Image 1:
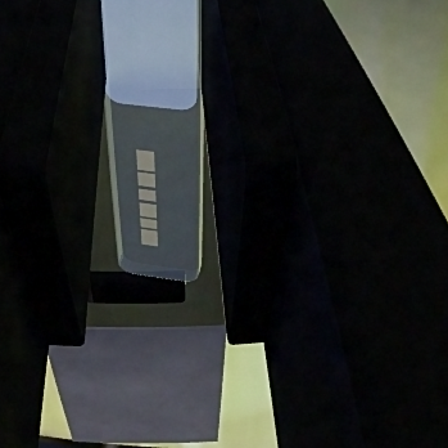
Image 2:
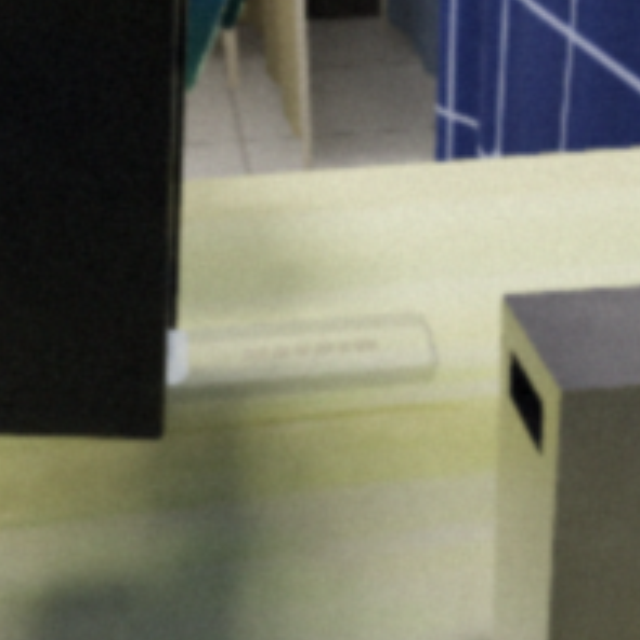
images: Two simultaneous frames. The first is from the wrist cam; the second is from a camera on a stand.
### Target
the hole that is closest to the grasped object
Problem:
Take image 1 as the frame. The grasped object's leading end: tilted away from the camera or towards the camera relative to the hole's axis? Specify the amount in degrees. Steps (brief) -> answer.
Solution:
If it were straight, the grasped object would be seen about 42° from end-on
It's seen about 43° from end-on
Its back end leans 43 - 42 = 1° away from the camera, so its leading end points towards the camera
Answer: Towards, 1°
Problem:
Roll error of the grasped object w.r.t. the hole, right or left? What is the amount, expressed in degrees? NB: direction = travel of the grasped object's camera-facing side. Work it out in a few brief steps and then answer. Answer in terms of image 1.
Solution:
Across its leading end, its midline runs from [121, 266] to [199, 277]
Matched to the hole, that would run from [120, 272] to [199, 271]
So it's rolled about 13° left
Answer: Left, 13°
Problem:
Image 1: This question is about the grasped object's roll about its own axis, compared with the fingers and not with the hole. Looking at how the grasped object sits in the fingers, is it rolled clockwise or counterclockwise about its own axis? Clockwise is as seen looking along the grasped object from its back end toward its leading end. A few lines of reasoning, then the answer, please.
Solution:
Across its leading end, its midline runs from [121, 266] to [199, 277]
Square in the fingers, that would run from [120, 273] to [199, 271]
So it's rolled about 14° clockwise
Answer: Clockwise
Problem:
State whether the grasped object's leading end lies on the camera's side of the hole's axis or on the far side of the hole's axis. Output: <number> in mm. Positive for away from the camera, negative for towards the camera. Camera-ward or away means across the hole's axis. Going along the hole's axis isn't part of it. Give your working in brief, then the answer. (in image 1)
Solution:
Image 1: leading end at [159, 272], hole at [135, 287]
Image 2: leading end at [432, 344], hole at [525, 399]
Let g be the gap along the axis, d the offset away from image 1's camera, and s the offset to the right in image 1
s ≈ 4.1 mm
In image 1 it looks 2.1 mm out along the axis: 0.65 g + 0.76 d - 0.02 s = 2.1
In image 2 it looks 11.8 mm out along the axis: 0.97 g + 0.1 d + 0.21 s = 11.8
Solving: g = 12.0 mm, d = -7.4 mm
Answer: -7.4
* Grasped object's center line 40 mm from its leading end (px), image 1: [151, 47]
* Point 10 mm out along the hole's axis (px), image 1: [132, 249]
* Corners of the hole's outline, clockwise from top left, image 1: [88, 270], [184, 270], [186, 302], [84, 302]
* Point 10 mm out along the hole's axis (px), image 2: [452, 405]
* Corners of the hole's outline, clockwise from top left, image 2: [510, 347], [543, 404], [541, 457], [509, 395]
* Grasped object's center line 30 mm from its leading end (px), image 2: [207, 362]
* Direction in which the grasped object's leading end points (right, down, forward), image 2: [0.99, -0.08, 0.11]
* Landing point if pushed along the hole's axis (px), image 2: [518, 337]
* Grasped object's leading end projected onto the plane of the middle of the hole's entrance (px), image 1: [161, 317]
